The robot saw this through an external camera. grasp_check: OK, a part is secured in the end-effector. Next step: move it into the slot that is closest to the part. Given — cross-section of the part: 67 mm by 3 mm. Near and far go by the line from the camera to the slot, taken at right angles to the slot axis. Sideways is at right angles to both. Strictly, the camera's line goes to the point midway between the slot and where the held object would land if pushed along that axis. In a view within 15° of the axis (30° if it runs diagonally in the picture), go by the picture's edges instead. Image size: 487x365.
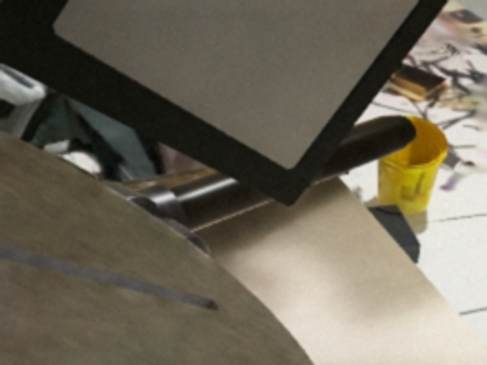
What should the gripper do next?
Shift the part 2.2 mm to the right and 10.9 mm away from the viewer. Then push it straight in.
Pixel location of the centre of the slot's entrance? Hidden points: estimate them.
(94, 274)
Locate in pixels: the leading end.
(170, 145)
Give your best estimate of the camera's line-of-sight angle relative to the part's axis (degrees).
79°
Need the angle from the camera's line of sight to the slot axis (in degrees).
68°
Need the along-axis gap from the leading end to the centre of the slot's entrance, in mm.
31.8 mm
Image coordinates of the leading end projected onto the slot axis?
(187, 145)
